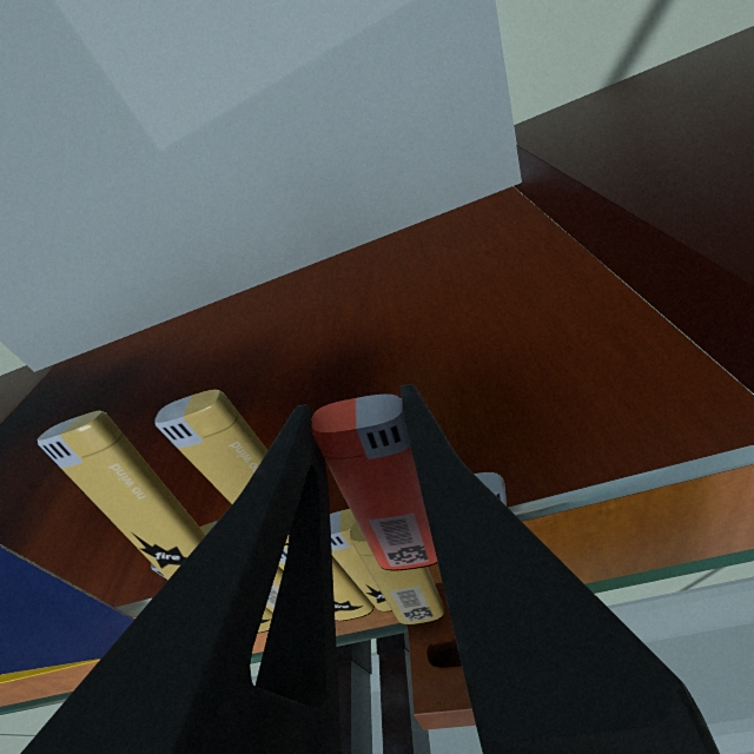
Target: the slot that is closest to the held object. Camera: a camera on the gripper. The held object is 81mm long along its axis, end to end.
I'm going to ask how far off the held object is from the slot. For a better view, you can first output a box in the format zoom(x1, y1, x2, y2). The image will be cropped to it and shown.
zoom(180, 270, 630, 720)
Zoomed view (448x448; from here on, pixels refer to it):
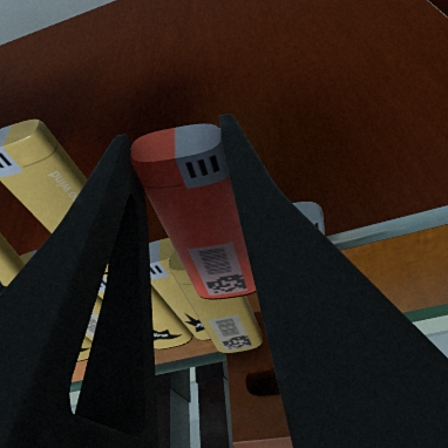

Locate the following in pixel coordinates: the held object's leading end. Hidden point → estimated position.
(228,283)

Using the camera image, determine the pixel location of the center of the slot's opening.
(272,380)

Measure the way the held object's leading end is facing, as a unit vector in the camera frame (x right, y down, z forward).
[0.22, 0.72, 0.66]

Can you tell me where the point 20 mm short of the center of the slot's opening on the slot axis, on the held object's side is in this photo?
(266,364)

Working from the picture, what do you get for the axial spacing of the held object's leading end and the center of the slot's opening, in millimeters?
84.9

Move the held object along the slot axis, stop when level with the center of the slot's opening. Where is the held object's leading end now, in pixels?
(261,369)

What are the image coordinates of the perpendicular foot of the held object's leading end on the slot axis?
(241,296)

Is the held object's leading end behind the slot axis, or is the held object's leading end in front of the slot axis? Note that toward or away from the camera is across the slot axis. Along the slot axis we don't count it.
behind

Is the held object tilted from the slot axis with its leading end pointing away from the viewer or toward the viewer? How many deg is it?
4° away

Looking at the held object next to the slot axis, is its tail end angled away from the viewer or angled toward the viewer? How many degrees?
4° toward

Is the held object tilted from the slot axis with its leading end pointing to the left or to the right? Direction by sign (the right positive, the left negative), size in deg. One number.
0

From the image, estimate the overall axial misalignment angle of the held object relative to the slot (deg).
4
